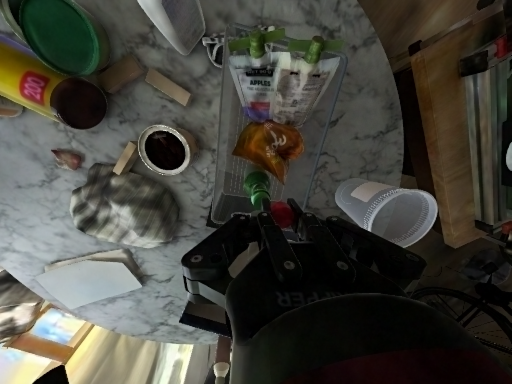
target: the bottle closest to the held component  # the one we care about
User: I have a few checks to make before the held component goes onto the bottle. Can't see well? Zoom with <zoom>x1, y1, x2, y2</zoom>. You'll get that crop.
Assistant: <zoom>220, 150, 320, 250</zoom>
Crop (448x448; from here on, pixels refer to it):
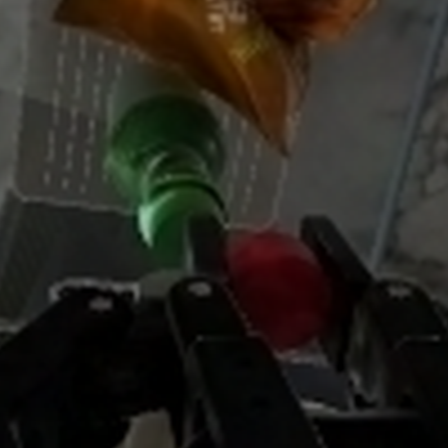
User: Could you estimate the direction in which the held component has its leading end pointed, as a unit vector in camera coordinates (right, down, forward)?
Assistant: [-0.06, -0.33, 0.94]
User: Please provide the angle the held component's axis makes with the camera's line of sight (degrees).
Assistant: 29
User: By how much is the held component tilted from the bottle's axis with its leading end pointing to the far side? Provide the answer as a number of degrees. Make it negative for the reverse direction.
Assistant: 0
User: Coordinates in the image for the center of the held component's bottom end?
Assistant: [265, 278]
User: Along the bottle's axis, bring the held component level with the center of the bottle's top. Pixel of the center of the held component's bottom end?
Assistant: [244, 232]
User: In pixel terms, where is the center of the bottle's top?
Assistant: [190, 245]
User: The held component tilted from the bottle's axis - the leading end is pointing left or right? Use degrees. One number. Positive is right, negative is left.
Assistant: 0
